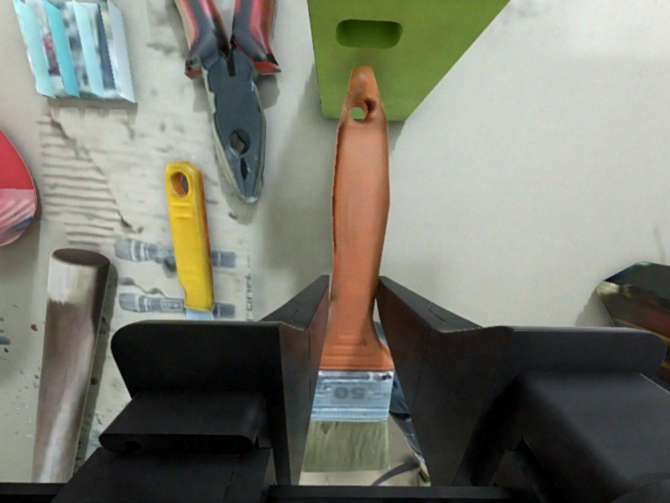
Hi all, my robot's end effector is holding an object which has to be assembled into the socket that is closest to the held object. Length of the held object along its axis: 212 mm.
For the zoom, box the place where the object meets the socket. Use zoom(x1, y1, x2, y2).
zoom(210, 0, 500, 290)
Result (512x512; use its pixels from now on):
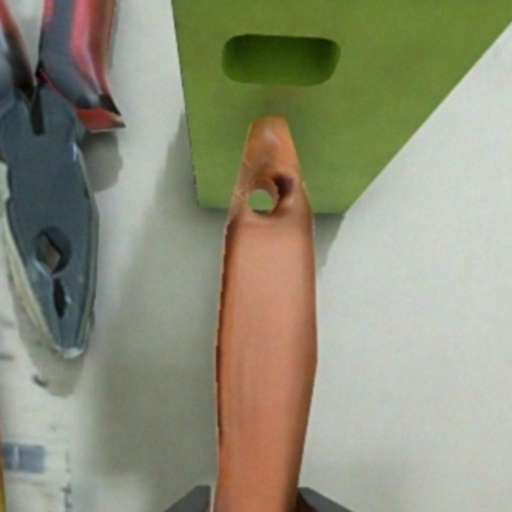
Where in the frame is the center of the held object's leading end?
(274, 117)
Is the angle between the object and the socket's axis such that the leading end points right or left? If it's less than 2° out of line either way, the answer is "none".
none
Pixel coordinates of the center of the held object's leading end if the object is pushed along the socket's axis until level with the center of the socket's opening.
(275, 99)
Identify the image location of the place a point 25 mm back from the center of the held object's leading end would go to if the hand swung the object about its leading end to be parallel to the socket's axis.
(267, 236)
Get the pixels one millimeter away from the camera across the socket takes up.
3.8
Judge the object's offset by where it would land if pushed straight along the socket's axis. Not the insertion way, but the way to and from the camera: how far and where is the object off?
11.2 mm too far from the camera
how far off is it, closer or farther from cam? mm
farther, 11.2 mm
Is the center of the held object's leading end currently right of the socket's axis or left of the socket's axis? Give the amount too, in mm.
0.4 mm left
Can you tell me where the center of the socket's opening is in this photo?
(279, 62)
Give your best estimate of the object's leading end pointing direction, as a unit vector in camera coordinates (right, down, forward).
[0.04, -0.98, -0.21]
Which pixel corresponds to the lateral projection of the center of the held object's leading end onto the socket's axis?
(278, 82)
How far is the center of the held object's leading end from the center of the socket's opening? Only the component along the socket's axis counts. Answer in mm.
3.4 mm
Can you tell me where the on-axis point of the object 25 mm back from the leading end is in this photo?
(267, 235)
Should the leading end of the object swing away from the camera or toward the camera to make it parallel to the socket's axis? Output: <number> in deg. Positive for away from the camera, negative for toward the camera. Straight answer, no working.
-1
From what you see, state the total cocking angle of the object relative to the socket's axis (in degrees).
1
